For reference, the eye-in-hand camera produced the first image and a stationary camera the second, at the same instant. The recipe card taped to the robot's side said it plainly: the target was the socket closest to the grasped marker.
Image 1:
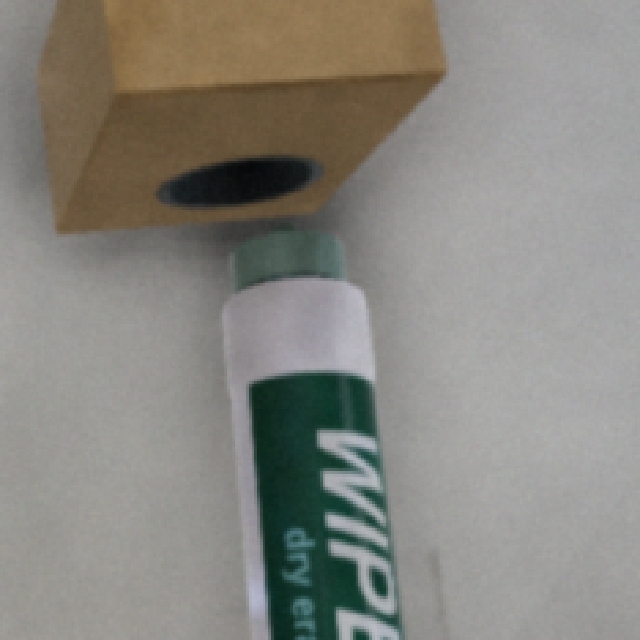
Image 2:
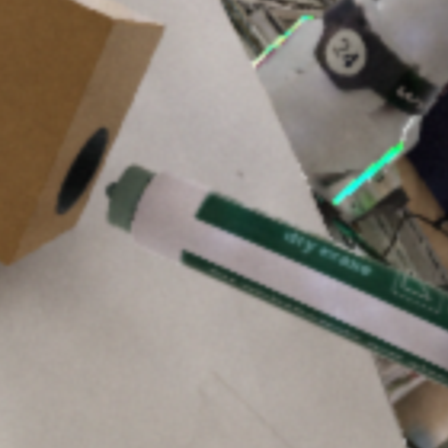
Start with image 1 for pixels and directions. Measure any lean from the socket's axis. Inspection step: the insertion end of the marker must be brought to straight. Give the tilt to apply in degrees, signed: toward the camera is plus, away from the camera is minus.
9°
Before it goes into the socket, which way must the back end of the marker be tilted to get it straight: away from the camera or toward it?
The back end must be tilted 9° away from the camera.
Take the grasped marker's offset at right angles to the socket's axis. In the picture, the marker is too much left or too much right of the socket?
Too much right
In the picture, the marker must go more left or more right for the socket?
More left
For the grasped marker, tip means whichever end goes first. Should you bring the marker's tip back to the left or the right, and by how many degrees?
The left, 3°
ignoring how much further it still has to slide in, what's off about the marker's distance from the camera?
it's too far
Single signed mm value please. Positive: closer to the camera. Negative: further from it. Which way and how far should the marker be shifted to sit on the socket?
3.7
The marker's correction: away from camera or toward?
Toward the camera.
